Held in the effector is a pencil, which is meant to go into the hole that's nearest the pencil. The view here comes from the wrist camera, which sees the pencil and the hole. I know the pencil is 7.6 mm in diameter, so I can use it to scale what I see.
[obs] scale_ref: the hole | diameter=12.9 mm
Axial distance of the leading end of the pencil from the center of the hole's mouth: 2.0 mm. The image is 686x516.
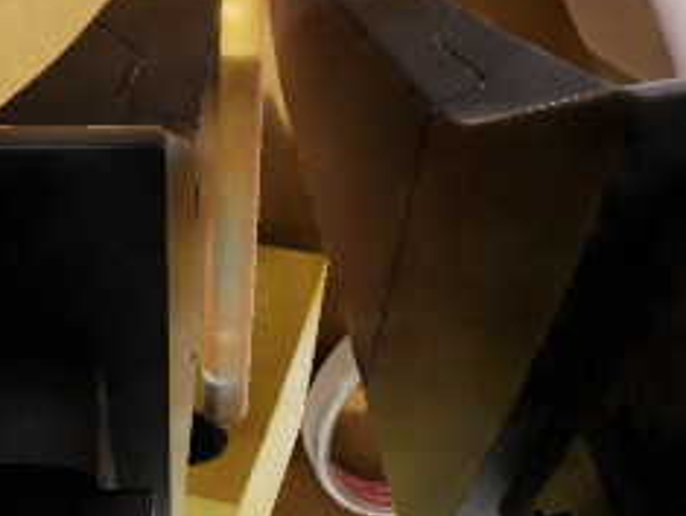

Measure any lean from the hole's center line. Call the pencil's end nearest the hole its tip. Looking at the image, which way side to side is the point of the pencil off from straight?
Right
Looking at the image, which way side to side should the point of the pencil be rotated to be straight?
Left
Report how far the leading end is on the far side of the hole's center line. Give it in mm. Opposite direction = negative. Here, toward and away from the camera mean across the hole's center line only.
4.4
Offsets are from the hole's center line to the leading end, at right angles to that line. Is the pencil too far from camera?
Yes
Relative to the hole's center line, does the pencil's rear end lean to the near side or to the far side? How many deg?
Near side, 9°
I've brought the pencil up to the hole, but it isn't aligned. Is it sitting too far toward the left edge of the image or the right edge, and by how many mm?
The right edge, 6.3 mm
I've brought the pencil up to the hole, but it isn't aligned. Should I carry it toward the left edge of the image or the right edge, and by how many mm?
The left edge, 6.3 mm
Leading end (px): (223,415)
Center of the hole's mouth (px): (183,437)
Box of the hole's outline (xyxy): [145, 413, 222, 462]
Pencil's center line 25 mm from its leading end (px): (227,316)
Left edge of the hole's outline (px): (144,433)
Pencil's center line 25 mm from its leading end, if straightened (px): (237,302)
